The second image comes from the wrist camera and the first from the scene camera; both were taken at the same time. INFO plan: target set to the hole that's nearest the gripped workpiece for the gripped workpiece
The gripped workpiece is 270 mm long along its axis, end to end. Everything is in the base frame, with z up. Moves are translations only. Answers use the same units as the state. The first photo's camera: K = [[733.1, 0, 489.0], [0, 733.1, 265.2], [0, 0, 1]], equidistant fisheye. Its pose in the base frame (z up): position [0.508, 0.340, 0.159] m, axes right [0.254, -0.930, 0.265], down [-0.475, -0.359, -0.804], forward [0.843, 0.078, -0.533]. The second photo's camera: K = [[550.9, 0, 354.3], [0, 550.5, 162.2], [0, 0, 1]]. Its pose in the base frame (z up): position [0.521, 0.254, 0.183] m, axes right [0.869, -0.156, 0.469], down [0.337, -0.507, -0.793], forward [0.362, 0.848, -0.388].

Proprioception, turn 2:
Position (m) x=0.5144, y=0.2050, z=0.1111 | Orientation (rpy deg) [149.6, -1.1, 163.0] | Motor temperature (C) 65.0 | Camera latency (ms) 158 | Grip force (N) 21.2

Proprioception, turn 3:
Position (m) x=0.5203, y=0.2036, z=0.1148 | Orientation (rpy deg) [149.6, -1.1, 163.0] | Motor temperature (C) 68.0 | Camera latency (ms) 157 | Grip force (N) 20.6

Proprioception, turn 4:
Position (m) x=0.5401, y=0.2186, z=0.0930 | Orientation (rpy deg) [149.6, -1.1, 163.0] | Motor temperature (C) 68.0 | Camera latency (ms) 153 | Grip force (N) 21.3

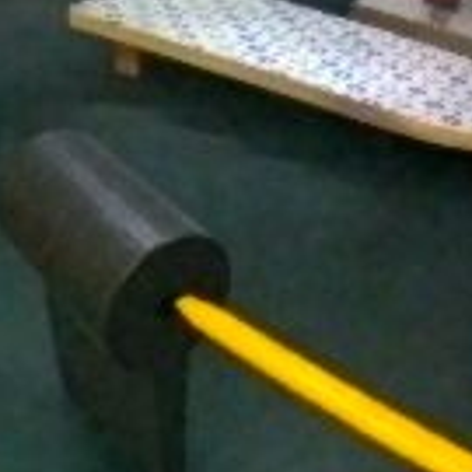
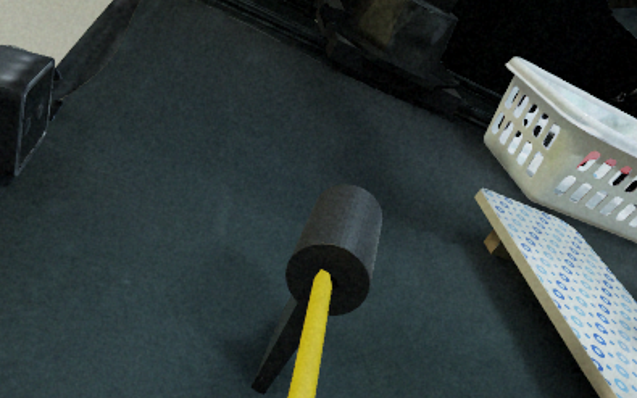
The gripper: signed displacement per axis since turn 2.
x=0.0257, y=0.0136, z=-0.0181
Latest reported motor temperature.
68.0 C
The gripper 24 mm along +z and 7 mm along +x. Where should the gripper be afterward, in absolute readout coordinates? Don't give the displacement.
x=0.5471, y=0.2186, z=0.1170
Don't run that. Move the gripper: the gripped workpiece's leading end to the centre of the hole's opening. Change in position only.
x=0.0060, y=0.0064, z=-0.0085
